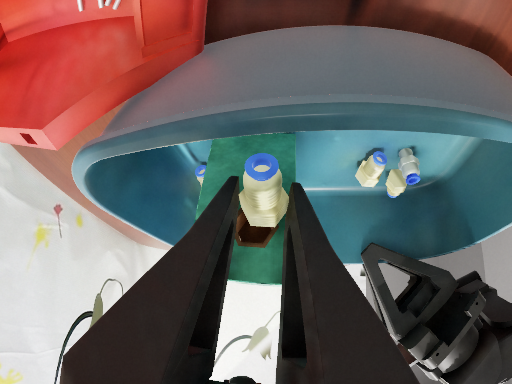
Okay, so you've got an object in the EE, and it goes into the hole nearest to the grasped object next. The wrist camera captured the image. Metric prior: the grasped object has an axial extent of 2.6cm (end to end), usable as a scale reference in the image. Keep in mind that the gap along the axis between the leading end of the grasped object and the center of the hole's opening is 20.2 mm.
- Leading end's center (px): [264, 209]
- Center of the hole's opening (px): [253, 225]
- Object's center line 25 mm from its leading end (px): [261, 166]
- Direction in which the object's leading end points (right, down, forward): [0.07, 0.60, 0.80]
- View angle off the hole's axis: 18.9°
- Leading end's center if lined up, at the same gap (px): [249, 209]
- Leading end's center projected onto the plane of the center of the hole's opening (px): [265, 224]
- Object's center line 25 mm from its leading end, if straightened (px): [261, 177]
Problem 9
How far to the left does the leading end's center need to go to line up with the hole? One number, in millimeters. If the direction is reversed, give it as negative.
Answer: 6
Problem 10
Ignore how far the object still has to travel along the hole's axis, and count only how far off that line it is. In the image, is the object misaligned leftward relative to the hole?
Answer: No
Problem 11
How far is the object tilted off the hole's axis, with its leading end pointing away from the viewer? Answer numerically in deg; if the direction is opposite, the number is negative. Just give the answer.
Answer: -9.9
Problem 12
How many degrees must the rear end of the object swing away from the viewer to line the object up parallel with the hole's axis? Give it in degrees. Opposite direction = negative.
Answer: -9.9
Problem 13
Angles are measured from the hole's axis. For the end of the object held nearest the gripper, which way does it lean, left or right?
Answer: right
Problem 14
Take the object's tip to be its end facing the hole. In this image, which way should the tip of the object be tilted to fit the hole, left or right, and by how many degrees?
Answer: Right, 1.8 degrees
